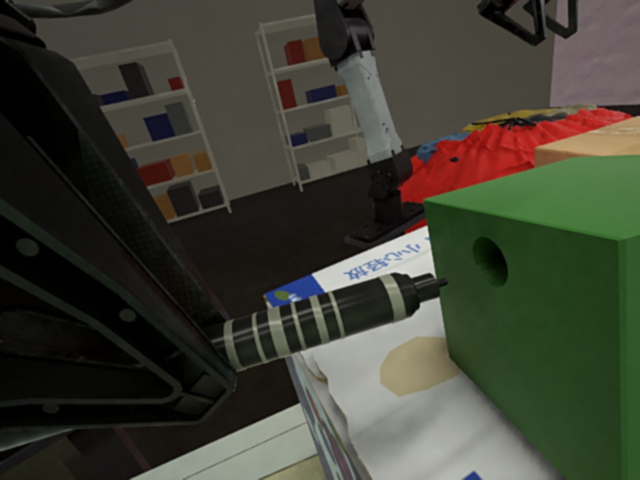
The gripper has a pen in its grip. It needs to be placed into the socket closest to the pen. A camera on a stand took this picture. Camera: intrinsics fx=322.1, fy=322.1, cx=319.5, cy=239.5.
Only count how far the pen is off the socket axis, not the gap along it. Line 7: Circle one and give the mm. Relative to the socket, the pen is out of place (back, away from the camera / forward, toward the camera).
Back, away from the camera, 6 mm
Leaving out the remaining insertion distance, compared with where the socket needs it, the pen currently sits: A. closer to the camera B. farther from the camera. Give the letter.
B
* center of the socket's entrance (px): [489, 261]
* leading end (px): [447, 280]
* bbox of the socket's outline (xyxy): [472, 236, 508, 287]
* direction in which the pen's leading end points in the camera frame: [0.96, -0.27, 0.09]
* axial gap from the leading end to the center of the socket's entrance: 9 mm
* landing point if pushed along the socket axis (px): [479, 271]
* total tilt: 0°
